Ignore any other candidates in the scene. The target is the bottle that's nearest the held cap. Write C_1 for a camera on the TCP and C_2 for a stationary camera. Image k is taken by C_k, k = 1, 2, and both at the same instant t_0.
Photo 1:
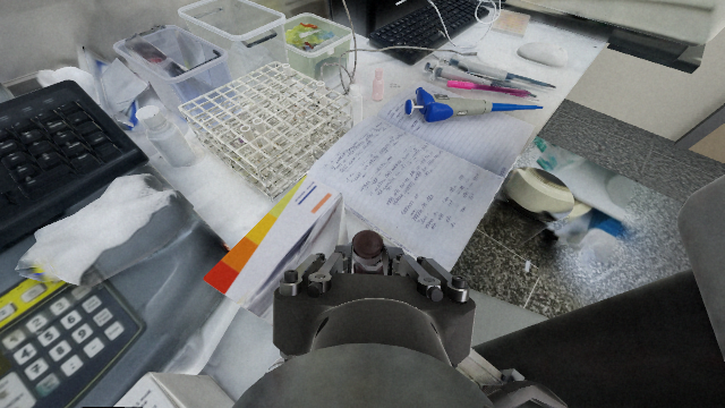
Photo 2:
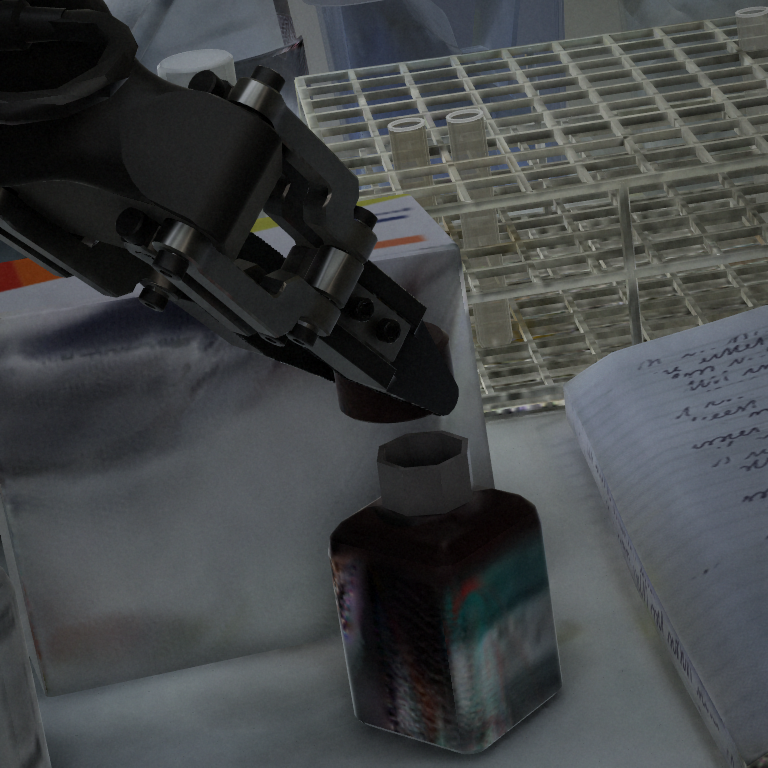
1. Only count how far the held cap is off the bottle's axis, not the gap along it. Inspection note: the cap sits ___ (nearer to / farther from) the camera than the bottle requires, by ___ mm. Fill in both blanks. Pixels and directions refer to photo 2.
Farther from, 2.8 mm
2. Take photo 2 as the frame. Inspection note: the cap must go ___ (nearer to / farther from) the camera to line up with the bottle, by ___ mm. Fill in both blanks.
Nearer to, 2.8 mm
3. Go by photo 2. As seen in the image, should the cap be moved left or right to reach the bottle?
Right
